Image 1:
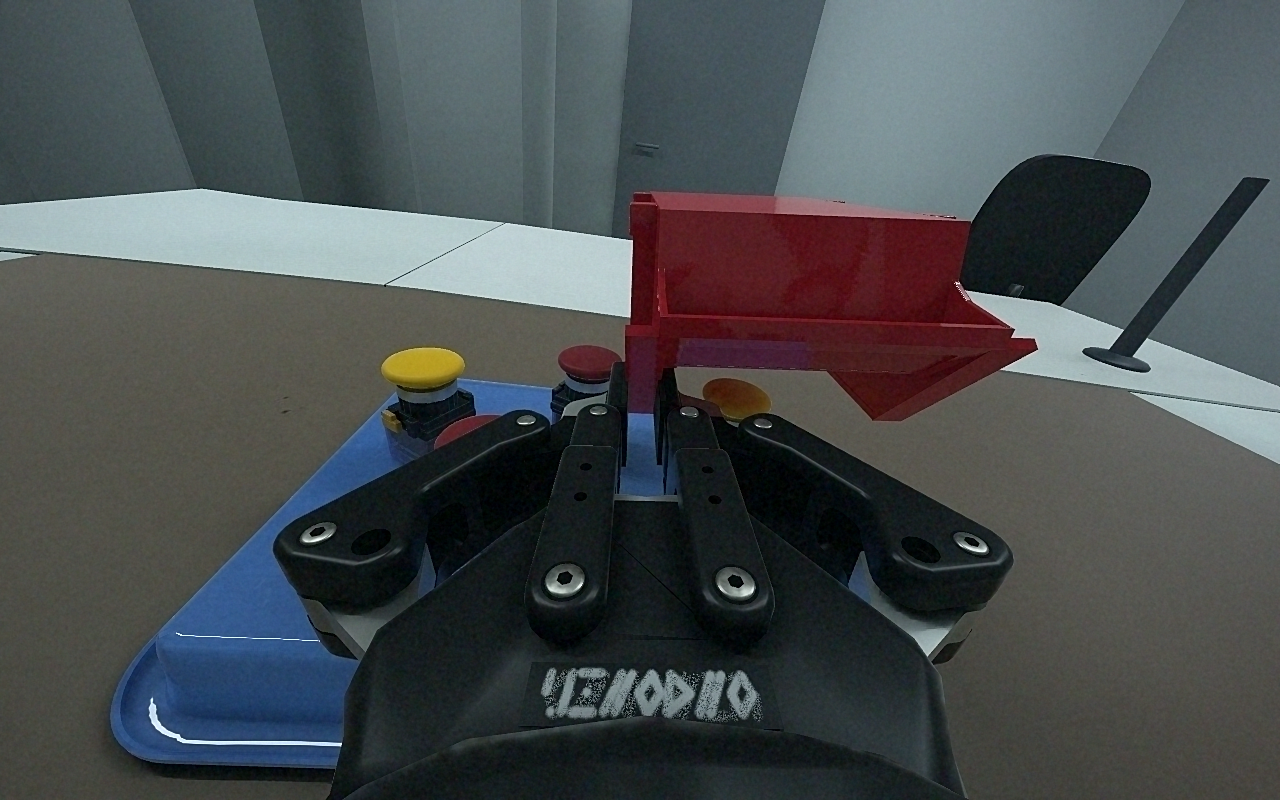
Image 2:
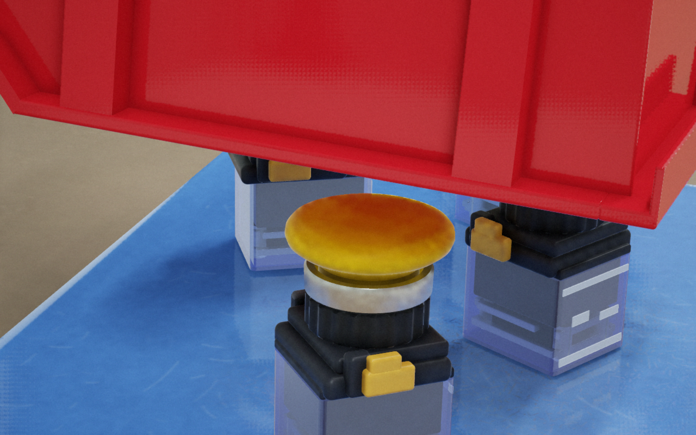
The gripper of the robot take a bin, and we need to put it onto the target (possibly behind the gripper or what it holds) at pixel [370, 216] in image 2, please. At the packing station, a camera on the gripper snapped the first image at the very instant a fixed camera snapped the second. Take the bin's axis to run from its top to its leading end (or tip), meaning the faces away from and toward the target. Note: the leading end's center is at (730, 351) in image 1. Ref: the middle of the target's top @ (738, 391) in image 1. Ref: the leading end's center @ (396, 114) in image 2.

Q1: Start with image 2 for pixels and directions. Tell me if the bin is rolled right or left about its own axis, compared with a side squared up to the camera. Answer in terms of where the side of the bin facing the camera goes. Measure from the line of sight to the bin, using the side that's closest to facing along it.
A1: Left
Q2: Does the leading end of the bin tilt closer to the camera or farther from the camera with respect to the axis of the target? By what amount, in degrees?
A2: 5° closer
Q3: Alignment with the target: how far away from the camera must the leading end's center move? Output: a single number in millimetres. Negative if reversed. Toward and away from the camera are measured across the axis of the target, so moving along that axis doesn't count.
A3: -8.2
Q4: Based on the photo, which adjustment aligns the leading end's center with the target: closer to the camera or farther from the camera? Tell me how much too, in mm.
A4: 8.2 mm closer
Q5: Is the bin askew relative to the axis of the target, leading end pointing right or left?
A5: Left
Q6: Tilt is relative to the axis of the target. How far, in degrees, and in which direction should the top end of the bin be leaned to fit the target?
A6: 4° to the left
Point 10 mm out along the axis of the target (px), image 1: (742, 376)
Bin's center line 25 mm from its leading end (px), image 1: (737, 307)
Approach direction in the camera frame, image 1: [-0.13, 0.85, 0.51]
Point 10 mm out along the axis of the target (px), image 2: (371, 176)
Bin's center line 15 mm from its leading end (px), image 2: (402, 51)
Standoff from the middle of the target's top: 22.5 mm
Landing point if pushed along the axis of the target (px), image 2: (393, 204)
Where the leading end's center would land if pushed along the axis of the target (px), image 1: (721, 387)
